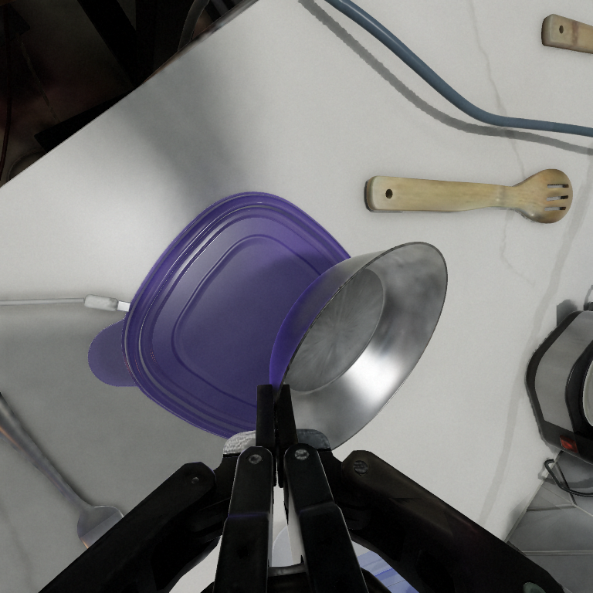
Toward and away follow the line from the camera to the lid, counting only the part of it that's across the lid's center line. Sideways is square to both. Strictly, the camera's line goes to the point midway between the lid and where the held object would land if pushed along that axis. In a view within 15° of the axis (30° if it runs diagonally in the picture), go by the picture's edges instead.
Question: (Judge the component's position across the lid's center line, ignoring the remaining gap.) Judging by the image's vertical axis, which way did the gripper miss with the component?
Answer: Up
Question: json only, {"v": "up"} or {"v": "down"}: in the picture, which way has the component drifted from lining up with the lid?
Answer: {"v": "up"}
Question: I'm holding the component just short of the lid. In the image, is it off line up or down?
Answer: up
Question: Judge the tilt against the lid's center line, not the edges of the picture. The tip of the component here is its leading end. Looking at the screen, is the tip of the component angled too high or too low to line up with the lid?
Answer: Too high
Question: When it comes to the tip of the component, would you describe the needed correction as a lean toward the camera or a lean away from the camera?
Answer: Away
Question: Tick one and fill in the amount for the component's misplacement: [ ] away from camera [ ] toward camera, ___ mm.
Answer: Away from camera, 12.6 mm
